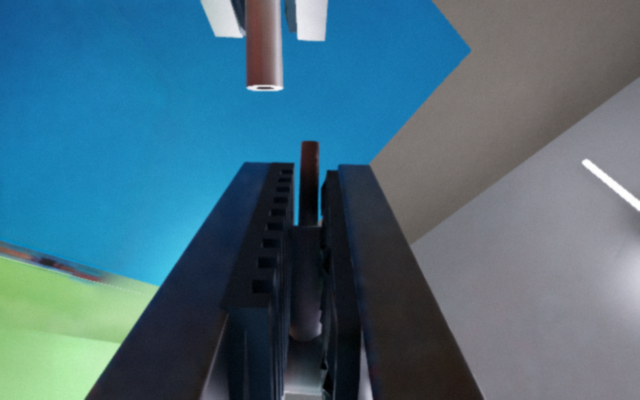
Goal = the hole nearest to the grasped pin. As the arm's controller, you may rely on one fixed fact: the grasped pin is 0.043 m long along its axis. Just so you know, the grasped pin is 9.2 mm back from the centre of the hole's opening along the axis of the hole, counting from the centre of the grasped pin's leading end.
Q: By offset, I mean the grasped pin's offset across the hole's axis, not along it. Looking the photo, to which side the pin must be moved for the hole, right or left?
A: Left
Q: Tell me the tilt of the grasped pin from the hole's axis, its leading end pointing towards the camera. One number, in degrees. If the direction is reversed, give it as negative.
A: -6.4
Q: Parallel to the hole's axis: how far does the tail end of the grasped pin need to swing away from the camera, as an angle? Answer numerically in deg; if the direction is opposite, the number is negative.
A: 6.4
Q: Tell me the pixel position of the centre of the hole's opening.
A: (265, 87)
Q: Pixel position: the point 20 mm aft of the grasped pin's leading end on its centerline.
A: (307, 256)
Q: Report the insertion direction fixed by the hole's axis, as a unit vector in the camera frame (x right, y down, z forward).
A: [0.03, -1.00, -0.08]
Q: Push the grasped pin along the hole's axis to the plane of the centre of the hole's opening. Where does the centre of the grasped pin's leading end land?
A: (312, 87)
